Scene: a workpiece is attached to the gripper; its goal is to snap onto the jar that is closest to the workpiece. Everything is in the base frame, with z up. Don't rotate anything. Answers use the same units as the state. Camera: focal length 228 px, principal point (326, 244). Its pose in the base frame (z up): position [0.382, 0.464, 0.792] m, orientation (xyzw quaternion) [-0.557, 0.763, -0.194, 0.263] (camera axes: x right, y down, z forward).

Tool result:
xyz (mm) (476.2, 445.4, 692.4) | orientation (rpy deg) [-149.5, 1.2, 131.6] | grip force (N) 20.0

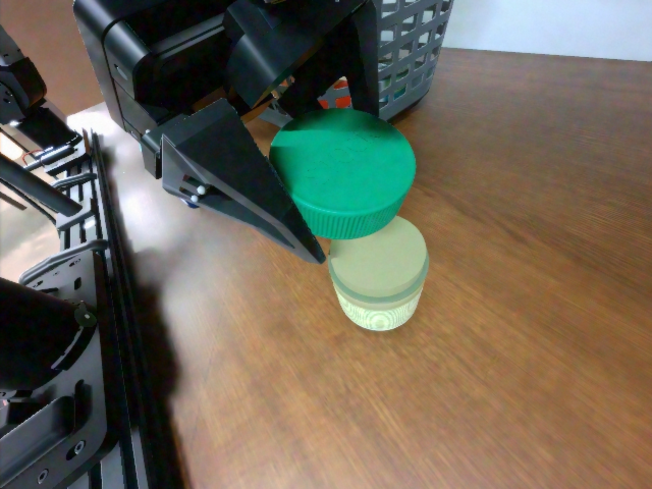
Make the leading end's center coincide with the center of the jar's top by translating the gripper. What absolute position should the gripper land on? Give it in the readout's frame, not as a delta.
(460.8, 431.8, 648.4)
